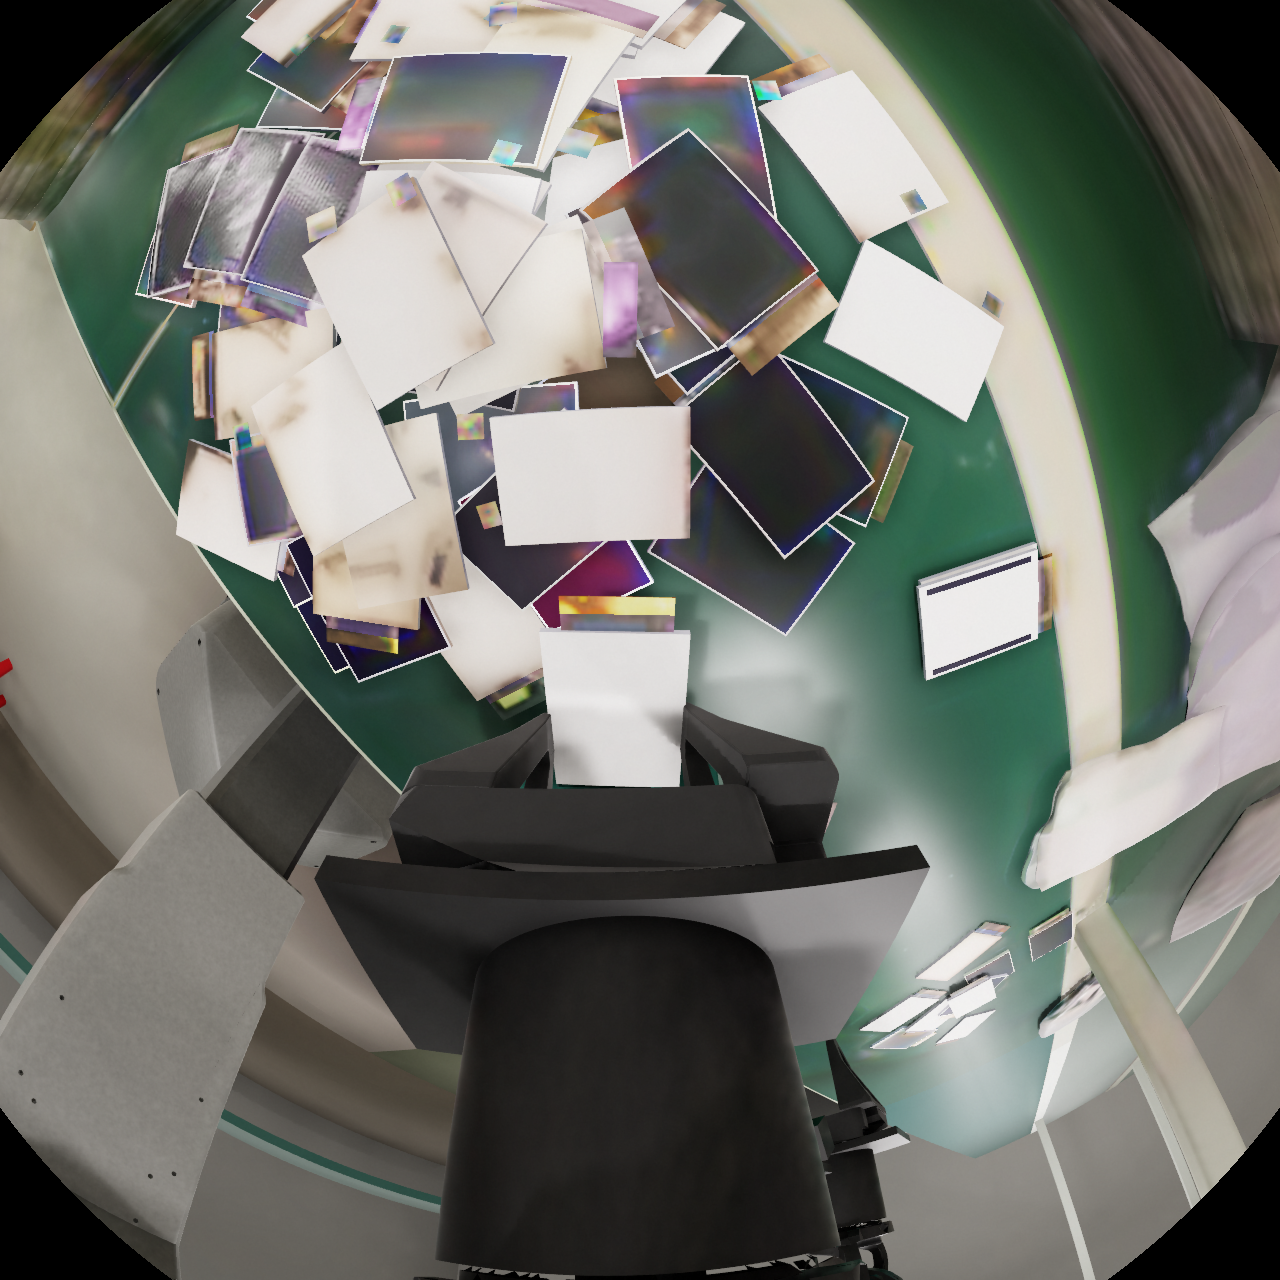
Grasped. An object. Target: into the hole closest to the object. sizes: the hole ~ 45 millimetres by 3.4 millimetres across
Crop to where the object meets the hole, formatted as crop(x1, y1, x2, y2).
crop(500, 540, 840, 880)
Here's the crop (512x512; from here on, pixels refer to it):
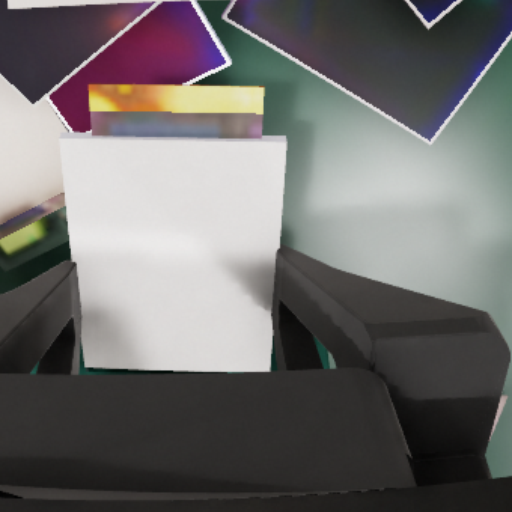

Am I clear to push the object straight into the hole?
Not yet. Swing the object's back end 11 degrees closer to the camera, pivoting on its leading end. Shift the object 0.003 m farther from the camera. Then slide it straight in.

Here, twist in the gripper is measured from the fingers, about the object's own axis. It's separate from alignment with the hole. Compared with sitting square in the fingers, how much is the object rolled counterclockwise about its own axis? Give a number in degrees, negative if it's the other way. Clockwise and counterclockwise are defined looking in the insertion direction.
-4

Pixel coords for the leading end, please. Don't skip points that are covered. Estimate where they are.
(177, 367)

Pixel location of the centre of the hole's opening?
(177, 367)

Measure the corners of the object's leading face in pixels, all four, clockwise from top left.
(88, 359), (267, 365), (267, 373), (87, 367)

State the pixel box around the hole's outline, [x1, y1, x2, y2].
[85, 360, 269, 372]

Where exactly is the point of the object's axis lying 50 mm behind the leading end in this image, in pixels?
(175, 194)

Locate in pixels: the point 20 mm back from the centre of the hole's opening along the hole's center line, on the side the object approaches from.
(175, 319)

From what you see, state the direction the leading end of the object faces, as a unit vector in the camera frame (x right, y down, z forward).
[-0.02, 0.86, 0.52]

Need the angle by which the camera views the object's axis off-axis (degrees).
44 degrees

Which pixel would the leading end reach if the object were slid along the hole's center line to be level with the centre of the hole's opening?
(177, 376)

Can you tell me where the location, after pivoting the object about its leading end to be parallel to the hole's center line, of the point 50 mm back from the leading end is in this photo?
(172, 225)
